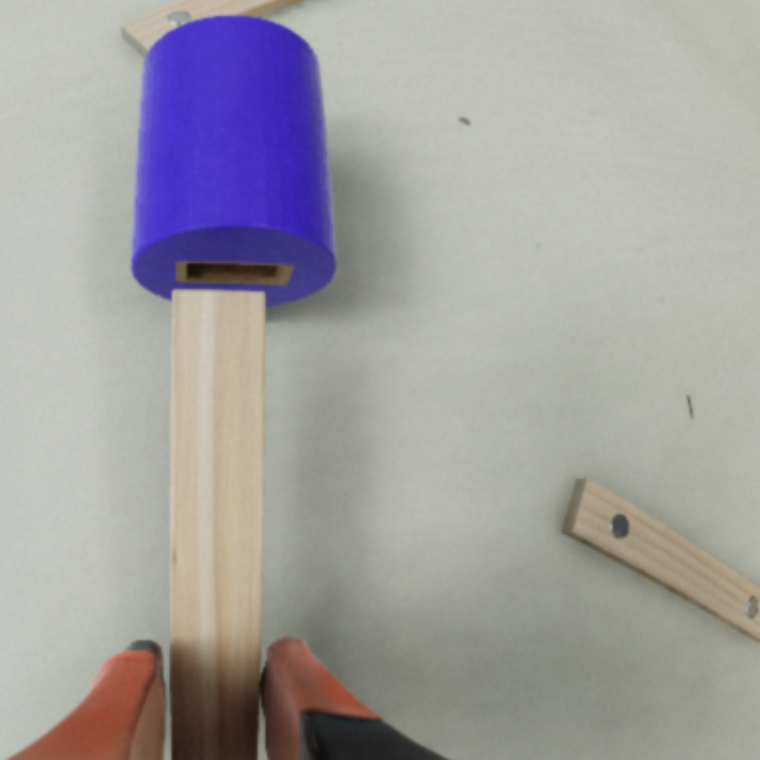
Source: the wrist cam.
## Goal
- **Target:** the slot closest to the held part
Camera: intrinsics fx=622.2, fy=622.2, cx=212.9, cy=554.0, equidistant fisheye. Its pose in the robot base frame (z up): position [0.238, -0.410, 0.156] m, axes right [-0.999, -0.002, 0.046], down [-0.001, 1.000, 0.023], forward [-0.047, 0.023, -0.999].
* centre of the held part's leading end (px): (218, 293)

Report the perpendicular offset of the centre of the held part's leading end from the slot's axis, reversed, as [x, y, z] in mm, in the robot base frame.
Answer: [-3.7, 0.0, -9.9]

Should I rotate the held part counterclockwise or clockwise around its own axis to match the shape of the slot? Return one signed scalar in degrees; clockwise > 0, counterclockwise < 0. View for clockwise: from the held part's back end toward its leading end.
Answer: 3

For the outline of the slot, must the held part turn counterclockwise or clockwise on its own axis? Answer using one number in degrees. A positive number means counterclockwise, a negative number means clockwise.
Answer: -3

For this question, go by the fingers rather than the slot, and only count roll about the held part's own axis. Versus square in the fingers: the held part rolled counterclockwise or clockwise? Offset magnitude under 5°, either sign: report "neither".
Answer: neither
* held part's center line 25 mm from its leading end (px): (217, 423)

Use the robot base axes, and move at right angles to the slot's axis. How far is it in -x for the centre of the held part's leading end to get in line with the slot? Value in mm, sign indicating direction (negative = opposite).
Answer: 4

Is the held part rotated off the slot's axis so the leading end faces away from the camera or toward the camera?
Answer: toward

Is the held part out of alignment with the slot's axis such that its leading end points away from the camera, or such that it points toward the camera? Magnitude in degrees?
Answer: 6° toward

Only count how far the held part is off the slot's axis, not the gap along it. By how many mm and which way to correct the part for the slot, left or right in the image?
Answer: 3 mm right

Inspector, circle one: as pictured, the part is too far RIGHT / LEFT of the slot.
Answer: Left
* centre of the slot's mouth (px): (233, 273)
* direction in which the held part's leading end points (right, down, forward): [0.01, -0.99, -0.12]

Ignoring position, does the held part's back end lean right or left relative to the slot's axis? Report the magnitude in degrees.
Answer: 1° left

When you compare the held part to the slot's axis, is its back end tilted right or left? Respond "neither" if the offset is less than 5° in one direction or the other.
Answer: neither

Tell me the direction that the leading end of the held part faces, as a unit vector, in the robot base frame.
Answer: [0.00, -1.00, 0.10]

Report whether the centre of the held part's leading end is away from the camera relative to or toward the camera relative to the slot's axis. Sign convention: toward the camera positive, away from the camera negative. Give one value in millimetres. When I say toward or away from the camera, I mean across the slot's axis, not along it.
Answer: 10
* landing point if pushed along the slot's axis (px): (218, 251)

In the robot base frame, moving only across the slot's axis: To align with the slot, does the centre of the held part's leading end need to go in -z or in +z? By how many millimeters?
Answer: 10 mm -z
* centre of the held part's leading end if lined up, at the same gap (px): (234, 312)
